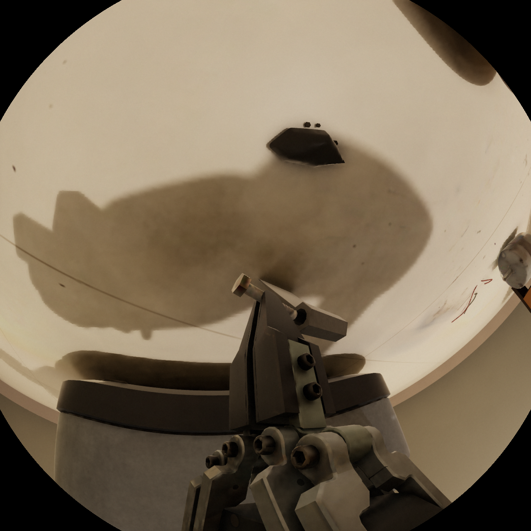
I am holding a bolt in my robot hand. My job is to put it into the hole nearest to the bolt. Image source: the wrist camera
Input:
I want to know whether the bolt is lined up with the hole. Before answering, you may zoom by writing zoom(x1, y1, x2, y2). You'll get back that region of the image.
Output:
zoom(240, 250, 340, 350)
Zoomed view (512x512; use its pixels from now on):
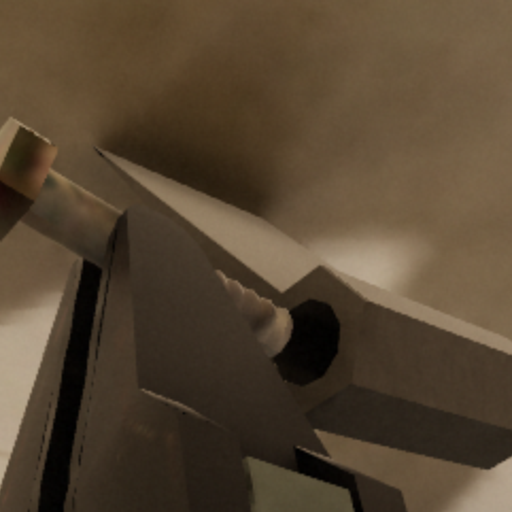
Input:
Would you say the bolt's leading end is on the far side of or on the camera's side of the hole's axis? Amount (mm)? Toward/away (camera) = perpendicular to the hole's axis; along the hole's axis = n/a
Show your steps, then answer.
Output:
Leading end at [277, 336], hole at [306, 342]
Gap along the axis ≈ 4.0 mm
Pushed straight in, it lands at [304, 345]
Its miss has a component of 0.5 px away from the camera
Scale that way ≈ 6.8 px/mm
Offset = 0.5 / 6.8 = 0.1 mm
=> Far side, 0.1 mm
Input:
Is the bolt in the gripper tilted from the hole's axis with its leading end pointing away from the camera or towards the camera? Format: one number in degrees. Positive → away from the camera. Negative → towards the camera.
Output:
-12
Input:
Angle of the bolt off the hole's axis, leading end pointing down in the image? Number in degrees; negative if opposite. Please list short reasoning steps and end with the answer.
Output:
Leading end at [277, 336]
30 mm back along its center line: [19, 186]
If it were straight, that would be at [19, 246]
The difference has a component of 57.9 px up in the image
At about 11.62 px/mm, that's 57.9 / 11.62 = 5.0 mm
Its back end leans asin(5.0 / 30) = 10° that way, so its leading end points down in the image
=> 10
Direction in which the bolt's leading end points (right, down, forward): [0.81, 0.52, 0.27]
